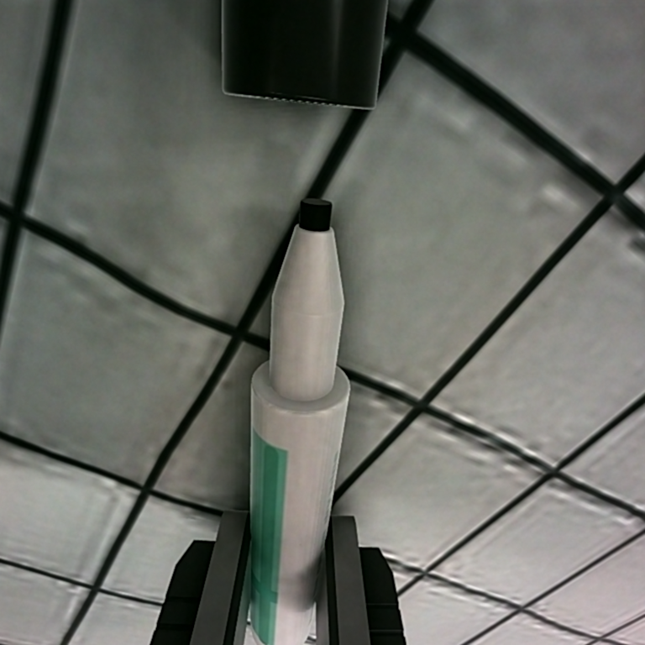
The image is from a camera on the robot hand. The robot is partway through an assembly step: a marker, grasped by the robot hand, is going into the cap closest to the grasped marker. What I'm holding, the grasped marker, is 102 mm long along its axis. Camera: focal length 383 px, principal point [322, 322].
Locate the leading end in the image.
[316, 201]
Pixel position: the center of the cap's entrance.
[300, 102]
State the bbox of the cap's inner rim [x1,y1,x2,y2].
[251, 96, 348, 107]
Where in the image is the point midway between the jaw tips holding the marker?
[285, 570]
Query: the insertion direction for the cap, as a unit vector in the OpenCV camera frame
[0.09, -0.87, -0.48]
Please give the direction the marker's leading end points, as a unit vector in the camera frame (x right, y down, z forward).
[0.09, -0.88, -0.47]
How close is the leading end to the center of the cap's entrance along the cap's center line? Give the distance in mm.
10.4 mm
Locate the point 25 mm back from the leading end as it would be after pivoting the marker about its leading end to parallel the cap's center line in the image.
[303, 367]
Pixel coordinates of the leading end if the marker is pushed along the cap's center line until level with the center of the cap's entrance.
[324, 104]
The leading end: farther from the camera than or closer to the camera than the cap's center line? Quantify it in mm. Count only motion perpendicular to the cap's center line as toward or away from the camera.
Can't tell exactly from this view: probably between 11.0 mm closer and 4.0 mm farther. A closer look or another angle would help.
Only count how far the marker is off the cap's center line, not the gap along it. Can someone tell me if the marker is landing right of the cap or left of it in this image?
It's landing right of it.
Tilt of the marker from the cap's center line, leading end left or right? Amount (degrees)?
0°
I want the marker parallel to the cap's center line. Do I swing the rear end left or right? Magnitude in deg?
0°
